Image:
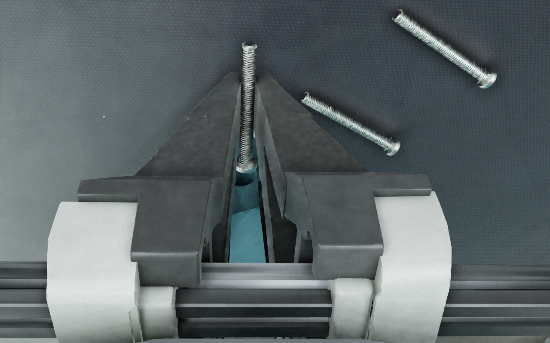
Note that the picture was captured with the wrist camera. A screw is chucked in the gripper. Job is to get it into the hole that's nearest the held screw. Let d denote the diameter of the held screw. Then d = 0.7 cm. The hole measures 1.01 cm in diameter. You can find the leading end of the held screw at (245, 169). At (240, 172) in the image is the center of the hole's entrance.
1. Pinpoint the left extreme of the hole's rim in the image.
(223, 172)
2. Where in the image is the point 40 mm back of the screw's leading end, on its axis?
(249, 52)
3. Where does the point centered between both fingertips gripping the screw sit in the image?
(247, 101)
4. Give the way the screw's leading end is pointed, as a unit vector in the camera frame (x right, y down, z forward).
[-0.05, 0.78, 0.63]
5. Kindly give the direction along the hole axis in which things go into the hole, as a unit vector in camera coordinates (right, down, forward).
[-0.05, 0.61, 0.79]
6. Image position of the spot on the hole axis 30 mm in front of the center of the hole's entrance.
(241, 105)
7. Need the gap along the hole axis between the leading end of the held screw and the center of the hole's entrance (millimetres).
2.4 mm
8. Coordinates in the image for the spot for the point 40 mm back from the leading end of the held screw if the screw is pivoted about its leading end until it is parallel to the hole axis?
(248, 73)
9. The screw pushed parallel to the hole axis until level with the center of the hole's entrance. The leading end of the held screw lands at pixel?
(245, 173)
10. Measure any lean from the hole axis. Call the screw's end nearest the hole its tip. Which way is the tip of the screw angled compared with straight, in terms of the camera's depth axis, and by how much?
Toward the camera, 13.1°
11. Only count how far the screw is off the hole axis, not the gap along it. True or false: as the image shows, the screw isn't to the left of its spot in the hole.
True
